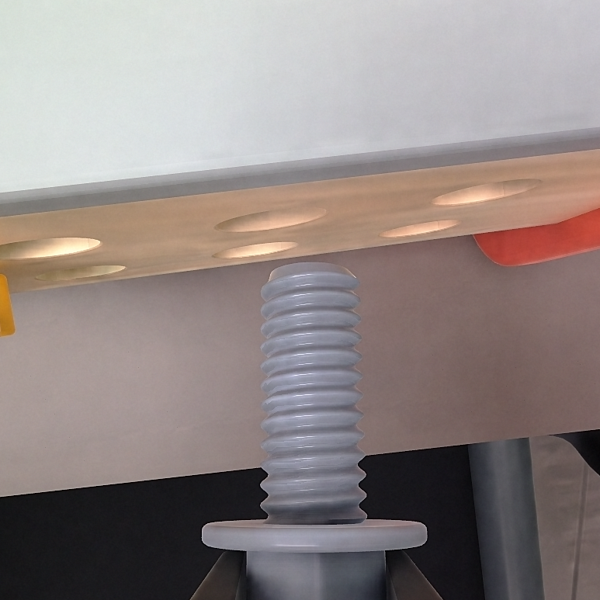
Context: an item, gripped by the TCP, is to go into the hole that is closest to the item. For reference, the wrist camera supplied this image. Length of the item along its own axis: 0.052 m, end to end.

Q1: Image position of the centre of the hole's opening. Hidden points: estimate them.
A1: (270, 220)
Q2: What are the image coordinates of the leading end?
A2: (313, 274)
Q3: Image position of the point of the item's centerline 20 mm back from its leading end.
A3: (314, 398)
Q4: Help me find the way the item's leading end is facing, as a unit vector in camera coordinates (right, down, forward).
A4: [-0.01, -0.98, 0.21]
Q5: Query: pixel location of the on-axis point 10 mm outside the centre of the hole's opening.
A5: (280, 283)
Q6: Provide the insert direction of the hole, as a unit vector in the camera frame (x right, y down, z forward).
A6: [-0.14, -0.99, 0.00]
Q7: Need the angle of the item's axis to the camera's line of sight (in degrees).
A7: 72
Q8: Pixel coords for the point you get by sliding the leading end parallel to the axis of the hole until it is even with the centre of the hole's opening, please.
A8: (305, 218)
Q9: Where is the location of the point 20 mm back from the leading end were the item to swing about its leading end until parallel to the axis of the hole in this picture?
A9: (330, 397)
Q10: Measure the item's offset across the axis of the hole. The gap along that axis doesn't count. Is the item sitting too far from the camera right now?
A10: Yes
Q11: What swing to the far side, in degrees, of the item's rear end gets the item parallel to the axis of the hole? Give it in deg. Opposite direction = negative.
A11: +13
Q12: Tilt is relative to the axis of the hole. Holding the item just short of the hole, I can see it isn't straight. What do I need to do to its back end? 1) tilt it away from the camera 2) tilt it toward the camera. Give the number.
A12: 1
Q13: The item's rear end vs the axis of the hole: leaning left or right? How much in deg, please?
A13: 7° left
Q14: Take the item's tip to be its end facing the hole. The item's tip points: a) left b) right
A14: b
